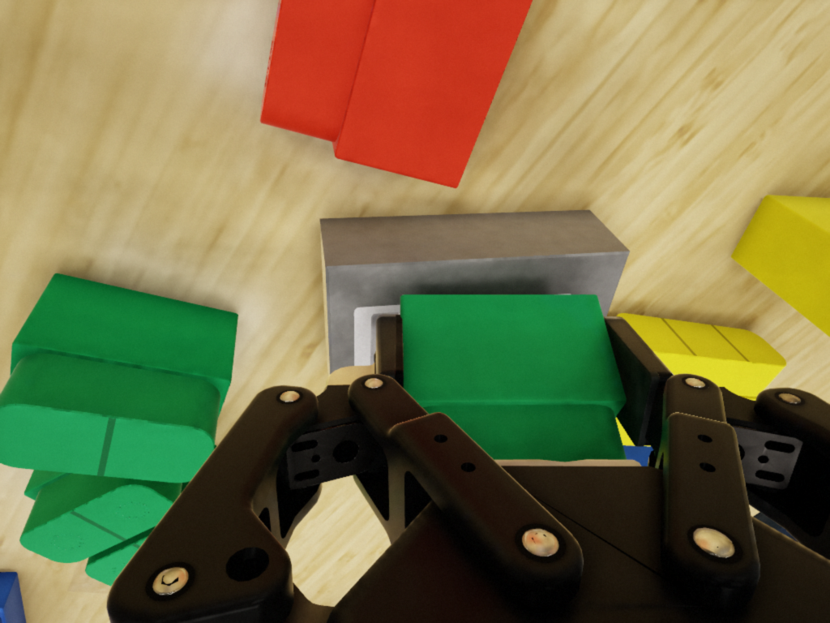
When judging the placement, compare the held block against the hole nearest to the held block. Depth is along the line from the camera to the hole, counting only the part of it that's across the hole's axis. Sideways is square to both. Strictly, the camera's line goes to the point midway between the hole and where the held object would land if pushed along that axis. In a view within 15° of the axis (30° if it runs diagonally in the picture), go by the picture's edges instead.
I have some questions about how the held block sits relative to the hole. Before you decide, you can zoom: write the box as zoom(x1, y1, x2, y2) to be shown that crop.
zoom(300, 100, 770, 570)
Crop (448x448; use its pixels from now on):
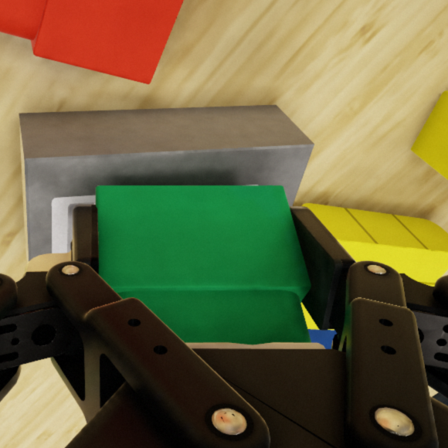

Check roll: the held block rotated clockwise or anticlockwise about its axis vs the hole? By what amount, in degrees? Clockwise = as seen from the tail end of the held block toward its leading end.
anticlockwise, 4°

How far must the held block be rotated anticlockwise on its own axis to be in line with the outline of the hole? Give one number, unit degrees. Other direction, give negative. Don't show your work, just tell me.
-4

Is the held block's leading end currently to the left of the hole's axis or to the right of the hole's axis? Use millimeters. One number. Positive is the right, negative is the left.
+13.6

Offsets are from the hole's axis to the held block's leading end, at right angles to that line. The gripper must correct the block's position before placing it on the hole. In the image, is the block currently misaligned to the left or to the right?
To the right

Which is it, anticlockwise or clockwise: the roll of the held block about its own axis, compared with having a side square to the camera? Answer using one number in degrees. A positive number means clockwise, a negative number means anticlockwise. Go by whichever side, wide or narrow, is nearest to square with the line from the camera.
+13

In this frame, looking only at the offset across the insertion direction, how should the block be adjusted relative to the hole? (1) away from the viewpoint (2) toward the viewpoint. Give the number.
1

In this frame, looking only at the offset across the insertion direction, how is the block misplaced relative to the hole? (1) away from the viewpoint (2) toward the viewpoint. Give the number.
2

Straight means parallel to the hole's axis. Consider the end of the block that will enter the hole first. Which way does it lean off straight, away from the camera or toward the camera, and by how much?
Toward the camera, 11°

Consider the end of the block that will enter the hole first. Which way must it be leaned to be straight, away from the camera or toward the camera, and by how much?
Away from the camera, 11°

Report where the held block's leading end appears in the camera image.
(183, 212)

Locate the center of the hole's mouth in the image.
(153, 234)

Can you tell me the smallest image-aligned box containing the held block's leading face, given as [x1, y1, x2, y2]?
[94, 185, 284, 237]

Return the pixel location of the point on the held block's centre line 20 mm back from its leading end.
(190, 261)

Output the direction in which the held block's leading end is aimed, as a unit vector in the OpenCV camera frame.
[-0.02, -0.80, 0.60]

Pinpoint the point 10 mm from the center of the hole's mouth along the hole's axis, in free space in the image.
(160, 252)

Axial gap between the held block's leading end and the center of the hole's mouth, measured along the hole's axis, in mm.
11.1 mm

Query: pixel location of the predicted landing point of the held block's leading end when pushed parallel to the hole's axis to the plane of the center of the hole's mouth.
(174, 194)

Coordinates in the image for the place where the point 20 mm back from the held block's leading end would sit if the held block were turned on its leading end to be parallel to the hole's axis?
(202, 251)

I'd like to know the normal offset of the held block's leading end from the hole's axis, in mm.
20.2 mm
